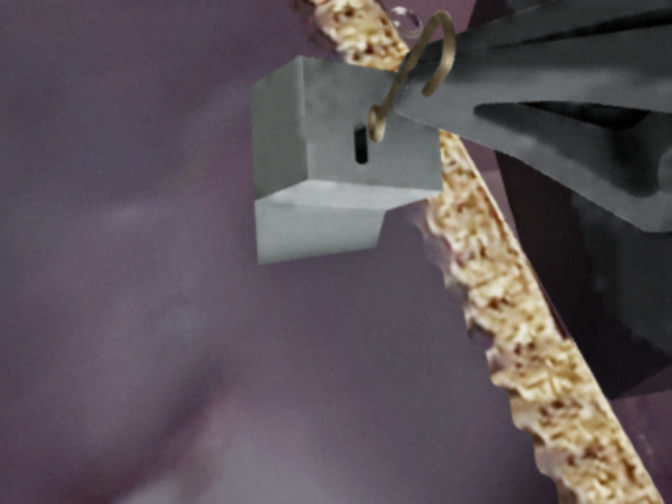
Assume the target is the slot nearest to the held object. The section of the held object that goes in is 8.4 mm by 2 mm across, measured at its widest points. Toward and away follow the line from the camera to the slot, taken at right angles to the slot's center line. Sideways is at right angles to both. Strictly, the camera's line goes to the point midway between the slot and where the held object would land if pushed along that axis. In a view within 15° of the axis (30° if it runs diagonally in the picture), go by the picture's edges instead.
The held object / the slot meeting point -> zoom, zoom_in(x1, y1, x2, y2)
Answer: zoom_in(270, 10, 490, 230)
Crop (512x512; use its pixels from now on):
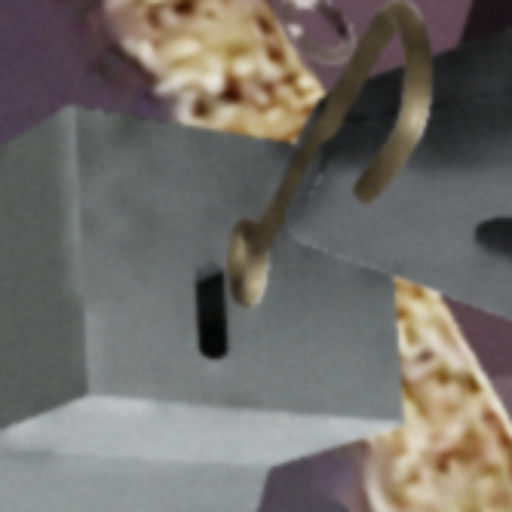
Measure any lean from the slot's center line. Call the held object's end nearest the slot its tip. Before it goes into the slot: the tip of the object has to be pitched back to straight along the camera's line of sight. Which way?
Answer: Toward the lens
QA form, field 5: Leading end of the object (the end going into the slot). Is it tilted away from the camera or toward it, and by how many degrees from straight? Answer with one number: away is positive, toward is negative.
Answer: 14°
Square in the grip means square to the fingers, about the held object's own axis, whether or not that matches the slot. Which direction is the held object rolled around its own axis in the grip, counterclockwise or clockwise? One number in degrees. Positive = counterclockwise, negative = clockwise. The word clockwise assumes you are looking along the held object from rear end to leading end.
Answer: -1
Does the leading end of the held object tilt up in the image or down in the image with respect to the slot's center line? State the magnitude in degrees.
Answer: down, 16 degrees
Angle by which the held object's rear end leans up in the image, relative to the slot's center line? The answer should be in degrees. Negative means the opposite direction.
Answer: 16
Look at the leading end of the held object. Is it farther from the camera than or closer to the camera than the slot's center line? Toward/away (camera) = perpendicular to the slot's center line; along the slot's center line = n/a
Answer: closer
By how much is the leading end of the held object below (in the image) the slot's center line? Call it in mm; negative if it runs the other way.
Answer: -1.5
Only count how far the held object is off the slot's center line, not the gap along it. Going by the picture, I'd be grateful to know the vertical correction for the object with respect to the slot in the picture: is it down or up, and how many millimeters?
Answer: Down, 1.5 mm
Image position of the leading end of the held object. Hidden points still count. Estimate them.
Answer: (235, 281)
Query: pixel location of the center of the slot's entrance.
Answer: (211, 309)
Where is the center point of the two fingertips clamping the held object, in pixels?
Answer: (300, 167)
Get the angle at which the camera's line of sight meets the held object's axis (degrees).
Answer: 29 degrees
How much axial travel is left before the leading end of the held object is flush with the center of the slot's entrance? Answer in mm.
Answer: 6.6 mm
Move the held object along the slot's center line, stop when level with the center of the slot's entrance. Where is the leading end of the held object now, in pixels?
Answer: (196, 298)
